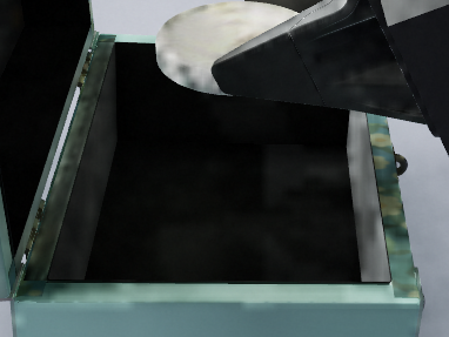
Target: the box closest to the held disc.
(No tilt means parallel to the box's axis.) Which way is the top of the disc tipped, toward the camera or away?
away

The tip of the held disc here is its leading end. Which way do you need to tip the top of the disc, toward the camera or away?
toward

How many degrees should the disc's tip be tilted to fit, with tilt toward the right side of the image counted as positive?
-2°

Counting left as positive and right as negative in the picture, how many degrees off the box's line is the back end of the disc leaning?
2°

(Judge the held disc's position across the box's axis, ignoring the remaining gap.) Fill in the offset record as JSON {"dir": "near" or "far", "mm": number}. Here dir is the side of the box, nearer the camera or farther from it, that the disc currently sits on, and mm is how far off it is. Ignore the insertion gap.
{"dir": "far", "mm": 1.5}
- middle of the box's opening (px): (231, 143)
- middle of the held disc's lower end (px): (238, 56)
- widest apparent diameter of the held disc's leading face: 162 px
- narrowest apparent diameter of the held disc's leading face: 75 px
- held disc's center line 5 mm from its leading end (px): (238, 44)
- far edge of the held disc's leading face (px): (240, 21)
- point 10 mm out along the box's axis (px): (232, 120)
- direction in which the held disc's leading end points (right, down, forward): [-0.06, 0.91, 0.40]
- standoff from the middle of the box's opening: 36.1 mm
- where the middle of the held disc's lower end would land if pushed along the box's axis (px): (235, 141)
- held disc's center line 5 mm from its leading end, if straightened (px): (239, 44)
